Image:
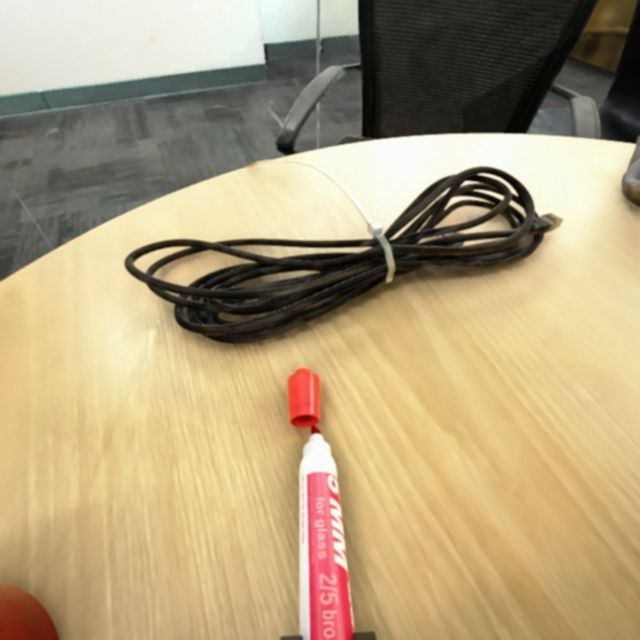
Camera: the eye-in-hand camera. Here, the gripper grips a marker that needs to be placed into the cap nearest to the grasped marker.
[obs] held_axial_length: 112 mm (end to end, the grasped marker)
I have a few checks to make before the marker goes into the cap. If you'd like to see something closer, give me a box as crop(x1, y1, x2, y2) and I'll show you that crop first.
crop(270, 390, 370, 490)
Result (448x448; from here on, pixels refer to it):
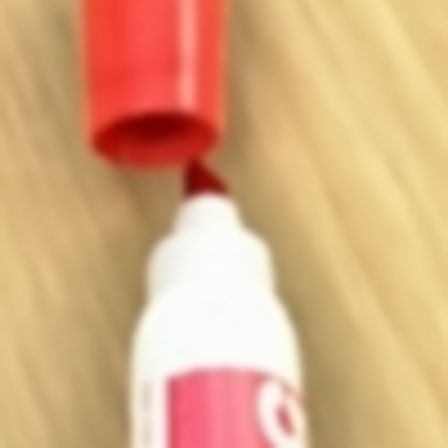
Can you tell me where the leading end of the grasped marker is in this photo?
(198, 166)
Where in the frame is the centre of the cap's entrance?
(154, 140)
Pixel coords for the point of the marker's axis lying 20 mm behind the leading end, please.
(206, 320)
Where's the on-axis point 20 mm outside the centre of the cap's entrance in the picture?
(158, 319)
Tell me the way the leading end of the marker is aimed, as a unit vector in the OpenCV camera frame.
[-0.05, -0.54, 0.84]
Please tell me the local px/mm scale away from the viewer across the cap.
4.2
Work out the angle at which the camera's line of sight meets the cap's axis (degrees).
64
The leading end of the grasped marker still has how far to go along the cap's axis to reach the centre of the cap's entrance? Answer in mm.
1.9 mm
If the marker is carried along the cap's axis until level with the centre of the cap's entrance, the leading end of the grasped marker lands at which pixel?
(197, 150)
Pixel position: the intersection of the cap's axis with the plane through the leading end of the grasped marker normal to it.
(154, 156)
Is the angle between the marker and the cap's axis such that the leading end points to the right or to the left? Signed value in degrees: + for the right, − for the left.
0
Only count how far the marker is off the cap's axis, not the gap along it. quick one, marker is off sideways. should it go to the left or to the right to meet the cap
to the left
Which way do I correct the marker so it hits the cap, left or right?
left
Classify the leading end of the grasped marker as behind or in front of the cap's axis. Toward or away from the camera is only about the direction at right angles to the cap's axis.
Behind
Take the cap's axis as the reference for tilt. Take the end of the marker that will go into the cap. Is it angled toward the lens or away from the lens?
Away from the lens
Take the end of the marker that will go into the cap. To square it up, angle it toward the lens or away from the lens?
Toward the lens
